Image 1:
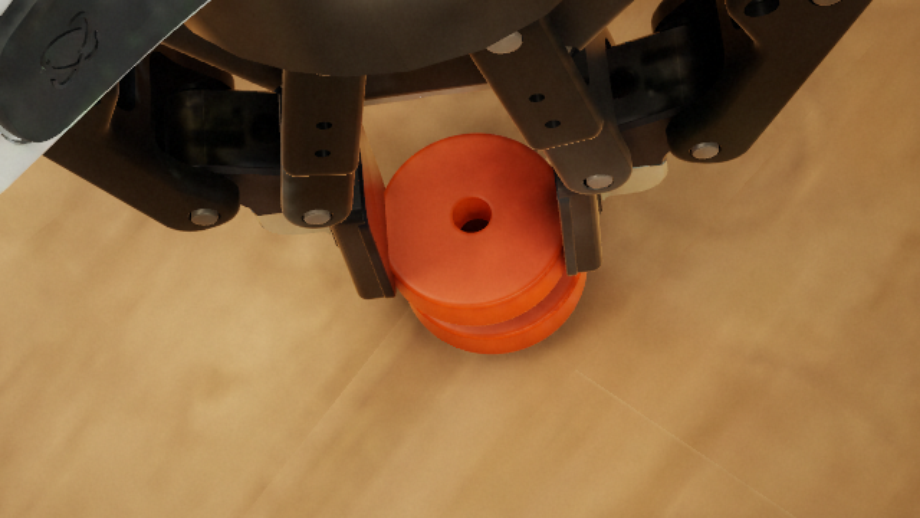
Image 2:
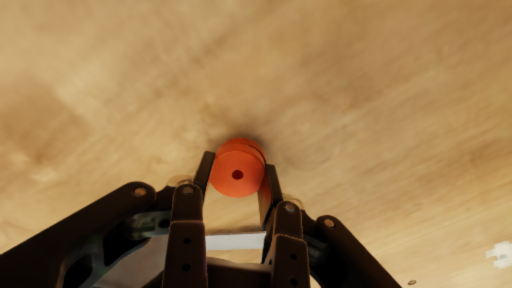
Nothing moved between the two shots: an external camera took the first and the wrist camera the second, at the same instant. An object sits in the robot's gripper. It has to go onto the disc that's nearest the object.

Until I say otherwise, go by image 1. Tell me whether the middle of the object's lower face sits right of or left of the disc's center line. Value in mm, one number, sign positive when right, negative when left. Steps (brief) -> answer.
Leading end at x=477, y=239, disc at x=489, y=249
Gap along the axis ≈ 2.5 mm
Pushed straight on, it lands at x=479, y=244
Its miss has a component of 8.7 px left
Scale that way ≈ 5.2 px/mm
Offset = 8.7 / 5.2 = 1.7 mm
So: -1.7
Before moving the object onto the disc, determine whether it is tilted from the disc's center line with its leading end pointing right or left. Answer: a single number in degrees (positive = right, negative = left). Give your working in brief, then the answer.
Leading end at x=477, y=239
10 mm back along its center line: x=472, y=218
If it were straight, that would be at x=471, y=219
The difference has a component of 0.7 px right
At about 5.35 px/mm, that's 0.7 / 5.35 = 0.1 mm
Its back end leans asin(0.1 / 10) = 1° that way, so its leading end points left
So: -1
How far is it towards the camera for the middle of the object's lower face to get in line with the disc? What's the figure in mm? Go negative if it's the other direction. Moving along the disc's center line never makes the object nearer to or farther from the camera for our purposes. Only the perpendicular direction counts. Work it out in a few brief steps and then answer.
Image 1: leading end at x=477, y=239, disc at x=489, y=249
Image 2: leading end at x=237, y=167, disc at x=240, y=167
Let g be the gap along the axis, d the offset away from image 1's camera, and s the offset to the right in image 1
s ≈ -1.7 mm
In image 1 it looks 2.4 mm out along the axis: 0.39 g + 0.92 d = 2.4
In image 2 it looks 0.1 mm out along the axis: 0.56 g - 0.83 d + 0.01 s = 0.1
Solving: g = 2.5 mm, d = 1.5 mm
So: 1.5
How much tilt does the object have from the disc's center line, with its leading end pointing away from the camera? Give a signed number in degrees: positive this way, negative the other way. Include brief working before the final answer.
If it were straight, the object would be seen about 24° from end-on
It's seen about 25° from end-on
Its back end leans 25 - 24 = 1° away from the camera, so its leading end points towards the camera
So: -1
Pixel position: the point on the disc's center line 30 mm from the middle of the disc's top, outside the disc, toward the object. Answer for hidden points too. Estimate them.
x=471, y=185
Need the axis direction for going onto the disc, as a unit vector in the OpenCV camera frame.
[0.12, 0.38, 0.92]
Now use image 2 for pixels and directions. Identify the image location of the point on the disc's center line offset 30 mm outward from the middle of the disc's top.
x=238, y=196
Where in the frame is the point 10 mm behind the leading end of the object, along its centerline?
x=237, y=175
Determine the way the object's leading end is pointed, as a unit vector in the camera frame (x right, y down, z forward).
[-0.04, -0.45, 0.89]
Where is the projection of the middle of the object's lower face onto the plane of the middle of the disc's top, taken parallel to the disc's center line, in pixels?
x=238, y=165
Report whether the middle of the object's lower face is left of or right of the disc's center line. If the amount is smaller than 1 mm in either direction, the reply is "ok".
Left
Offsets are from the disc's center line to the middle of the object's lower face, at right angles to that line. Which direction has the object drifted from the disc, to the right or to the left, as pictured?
It has drifted to the left.
